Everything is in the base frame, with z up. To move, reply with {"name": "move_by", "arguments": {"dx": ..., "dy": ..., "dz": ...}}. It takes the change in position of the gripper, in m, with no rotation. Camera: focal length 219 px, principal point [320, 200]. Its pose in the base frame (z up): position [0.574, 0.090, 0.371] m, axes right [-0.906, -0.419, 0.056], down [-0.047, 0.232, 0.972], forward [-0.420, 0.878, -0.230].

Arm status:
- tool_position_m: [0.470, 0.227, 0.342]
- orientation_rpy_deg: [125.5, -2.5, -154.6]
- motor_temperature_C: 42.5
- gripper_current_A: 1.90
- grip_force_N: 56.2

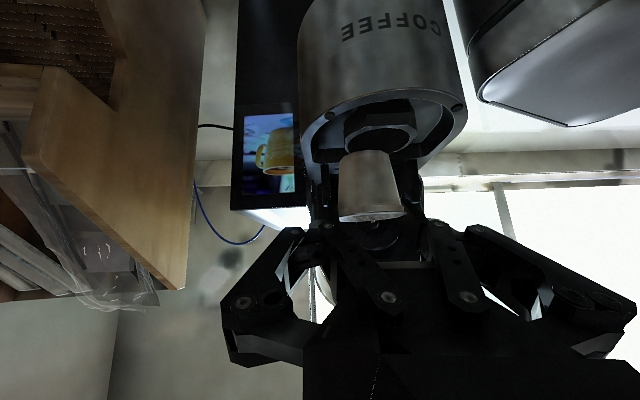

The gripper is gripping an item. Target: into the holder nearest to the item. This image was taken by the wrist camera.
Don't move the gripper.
{"name": "move_by", "arguments": {"dx": 0.000, "dy": 0.000, "dz": 0.000}}
